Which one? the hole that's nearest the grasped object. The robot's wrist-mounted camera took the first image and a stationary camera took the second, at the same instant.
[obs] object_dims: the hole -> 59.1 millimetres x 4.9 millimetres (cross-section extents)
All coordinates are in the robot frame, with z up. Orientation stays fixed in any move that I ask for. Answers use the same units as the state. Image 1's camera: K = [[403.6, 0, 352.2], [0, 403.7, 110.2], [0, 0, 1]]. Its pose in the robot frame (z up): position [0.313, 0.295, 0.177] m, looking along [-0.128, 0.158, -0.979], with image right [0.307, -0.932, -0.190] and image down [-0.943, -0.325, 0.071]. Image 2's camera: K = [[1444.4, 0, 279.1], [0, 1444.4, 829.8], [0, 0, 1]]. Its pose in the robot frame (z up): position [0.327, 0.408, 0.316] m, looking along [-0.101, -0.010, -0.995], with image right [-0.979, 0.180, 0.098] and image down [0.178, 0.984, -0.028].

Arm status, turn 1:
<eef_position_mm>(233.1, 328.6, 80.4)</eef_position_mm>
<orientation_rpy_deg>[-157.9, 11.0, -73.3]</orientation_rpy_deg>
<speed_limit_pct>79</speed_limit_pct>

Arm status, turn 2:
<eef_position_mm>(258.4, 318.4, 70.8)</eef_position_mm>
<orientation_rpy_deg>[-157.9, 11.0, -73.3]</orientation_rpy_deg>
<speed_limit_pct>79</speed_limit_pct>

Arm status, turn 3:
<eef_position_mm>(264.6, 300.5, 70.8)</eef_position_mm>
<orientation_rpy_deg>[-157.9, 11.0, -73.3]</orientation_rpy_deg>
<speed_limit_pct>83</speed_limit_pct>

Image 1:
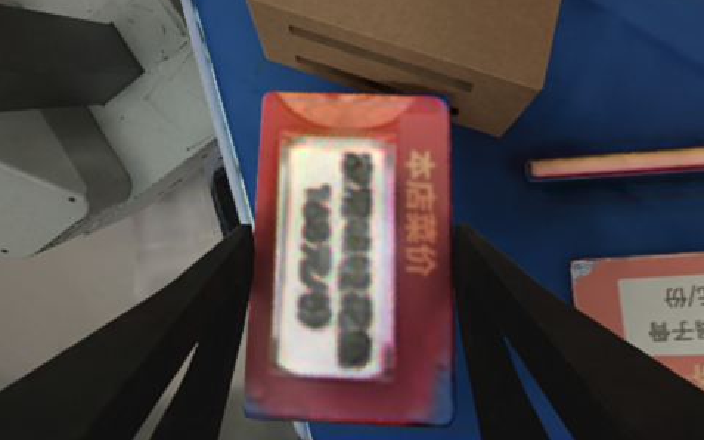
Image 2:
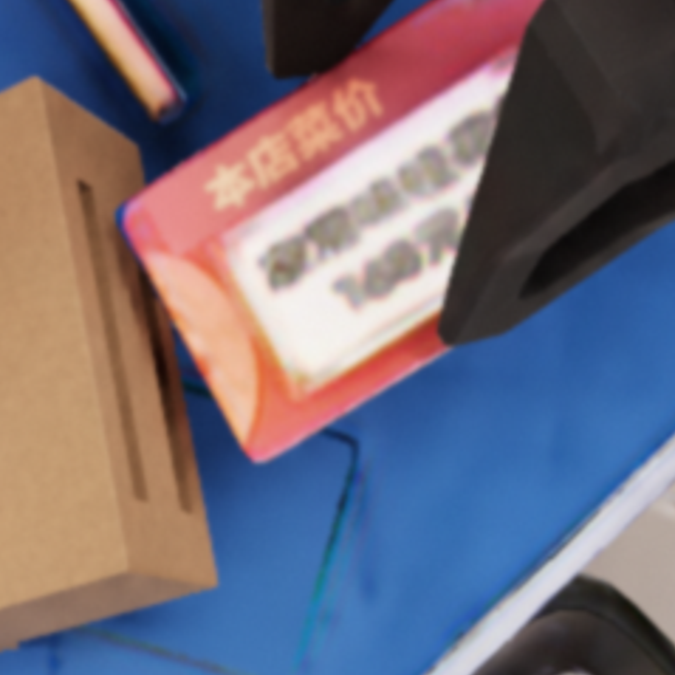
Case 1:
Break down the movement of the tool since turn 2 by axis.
(6.2, -17.9, 0.0)
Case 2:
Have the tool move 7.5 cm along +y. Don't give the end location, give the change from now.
(0.0, 75.0, 0.0)
